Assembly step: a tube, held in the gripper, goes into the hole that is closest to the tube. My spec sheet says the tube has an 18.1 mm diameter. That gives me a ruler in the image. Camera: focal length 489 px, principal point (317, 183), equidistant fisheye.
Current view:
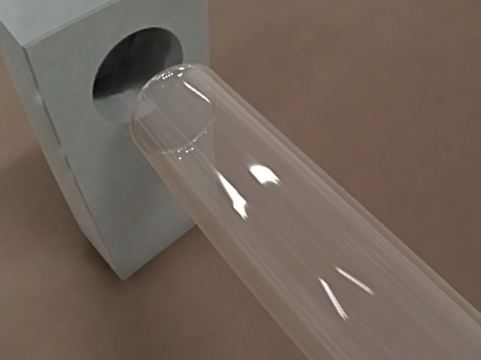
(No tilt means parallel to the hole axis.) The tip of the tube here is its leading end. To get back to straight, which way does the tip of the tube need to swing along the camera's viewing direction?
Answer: Toward the camera
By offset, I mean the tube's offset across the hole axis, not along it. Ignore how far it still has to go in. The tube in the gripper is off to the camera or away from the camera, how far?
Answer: Away from the camera, 3.1 mm.
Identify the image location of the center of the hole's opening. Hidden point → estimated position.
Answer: (139, 77)
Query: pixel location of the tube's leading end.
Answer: (176, 109)
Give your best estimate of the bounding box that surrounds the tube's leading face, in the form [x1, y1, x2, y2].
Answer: [128, 62, 221, 154]
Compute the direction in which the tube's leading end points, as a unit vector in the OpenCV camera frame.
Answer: [-0.64, -0.59, 0.50]
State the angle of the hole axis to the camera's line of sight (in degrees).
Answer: 47
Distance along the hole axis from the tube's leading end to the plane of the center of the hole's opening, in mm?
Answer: 8.8 mm
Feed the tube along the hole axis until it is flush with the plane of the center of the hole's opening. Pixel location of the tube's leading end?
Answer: (148, 84)
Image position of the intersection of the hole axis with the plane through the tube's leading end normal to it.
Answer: (168, 102)
